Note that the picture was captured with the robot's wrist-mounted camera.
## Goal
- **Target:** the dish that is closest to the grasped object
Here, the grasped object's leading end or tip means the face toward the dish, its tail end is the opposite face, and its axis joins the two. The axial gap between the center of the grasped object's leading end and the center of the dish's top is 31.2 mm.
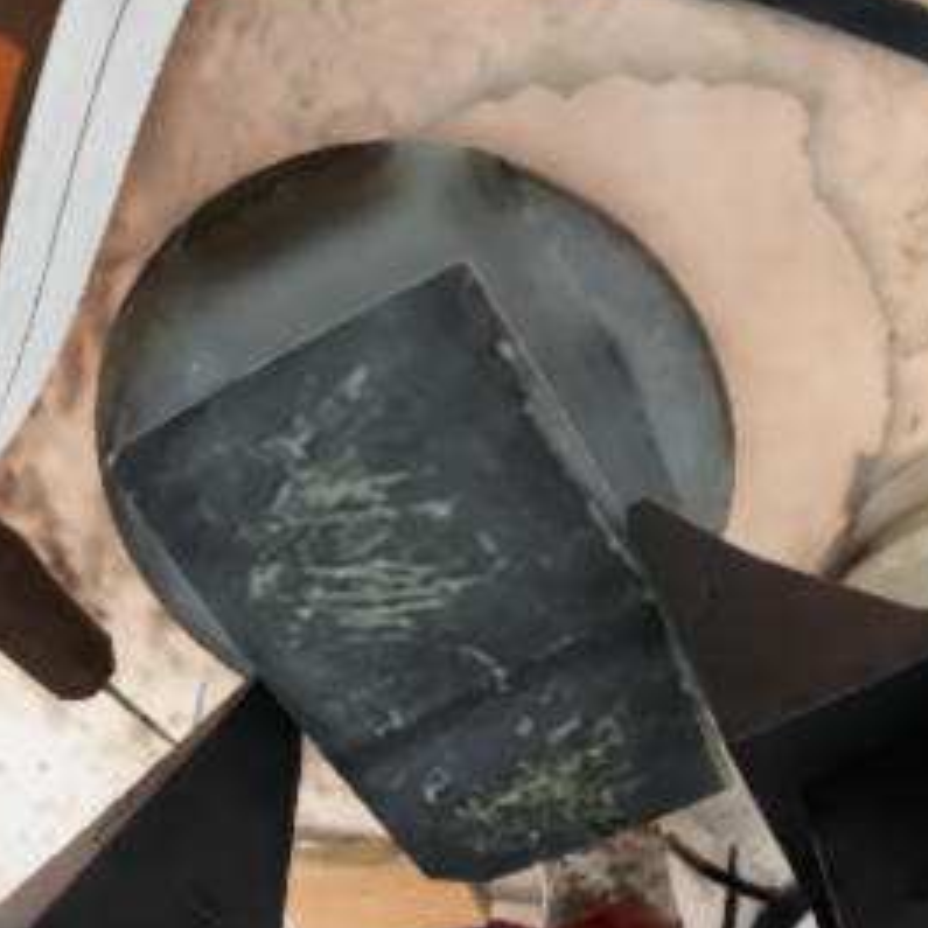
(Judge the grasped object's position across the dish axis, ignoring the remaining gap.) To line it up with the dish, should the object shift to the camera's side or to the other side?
the camera's side
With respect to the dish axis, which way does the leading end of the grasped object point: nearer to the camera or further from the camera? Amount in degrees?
Further, 3°
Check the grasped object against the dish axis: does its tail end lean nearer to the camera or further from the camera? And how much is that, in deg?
Nearer, 3°
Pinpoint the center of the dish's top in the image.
(401, 489)
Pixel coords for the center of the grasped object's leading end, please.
(453, 608)
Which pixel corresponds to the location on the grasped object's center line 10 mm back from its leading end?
(447, 639)
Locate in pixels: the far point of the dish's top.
(362, 732)
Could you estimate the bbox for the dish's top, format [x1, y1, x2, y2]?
[98, 147, 729, 735]
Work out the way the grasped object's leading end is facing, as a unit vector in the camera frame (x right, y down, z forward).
[0.08, -0.41, 0.91]
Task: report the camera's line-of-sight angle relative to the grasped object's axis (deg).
31°
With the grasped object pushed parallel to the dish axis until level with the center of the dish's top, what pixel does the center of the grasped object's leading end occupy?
(462, 524)
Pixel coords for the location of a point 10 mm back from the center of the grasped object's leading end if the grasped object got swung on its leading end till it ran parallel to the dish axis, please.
(449, 642)
